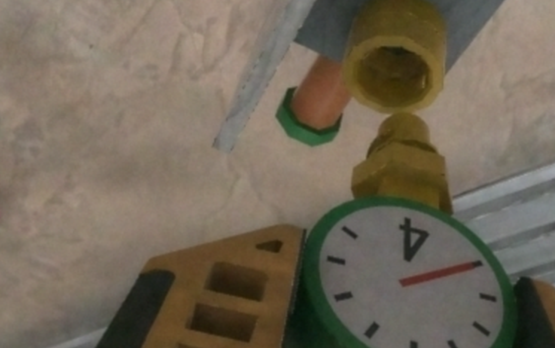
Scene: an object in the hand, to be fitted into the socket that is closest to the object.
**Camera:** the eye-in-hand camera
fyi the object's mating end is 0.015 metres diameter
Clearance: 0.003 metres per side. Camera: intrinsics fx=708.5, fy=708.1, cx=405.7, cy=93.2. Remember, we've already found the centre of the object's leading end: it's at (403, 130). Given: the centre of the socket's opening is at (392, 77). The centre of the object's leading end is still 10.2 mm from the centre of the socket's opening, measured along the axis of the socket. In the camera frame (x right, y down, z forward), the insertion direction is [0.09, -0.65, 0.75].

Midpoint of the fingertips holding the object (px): (408, 262)
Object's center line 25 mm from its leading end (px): (402, 190)
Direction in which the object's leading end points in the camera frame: [0.01, -0.58, 0.82]
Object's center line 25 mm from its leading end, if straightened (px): (395, 196)
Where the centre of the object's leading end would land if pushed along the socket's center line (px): (406, 106)
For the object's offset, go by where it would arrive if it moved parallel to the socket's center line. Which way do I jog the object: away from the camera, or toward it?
toward
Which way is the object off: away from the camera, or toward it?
away
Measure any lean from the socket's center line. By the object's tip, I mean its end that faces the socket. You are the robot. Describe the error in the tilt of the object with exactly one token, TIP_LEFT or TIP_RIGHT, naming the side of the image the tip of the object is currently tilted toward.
TIP_LEFT
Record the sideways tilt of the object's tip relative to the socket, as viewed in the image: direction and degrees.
Left, 4°
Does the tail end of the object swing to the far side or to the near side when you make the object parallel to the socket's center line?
Far side
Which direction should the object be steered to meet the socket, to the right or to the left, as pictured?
It should be steered to the left.
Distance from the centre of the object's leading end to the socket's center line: 12 mm
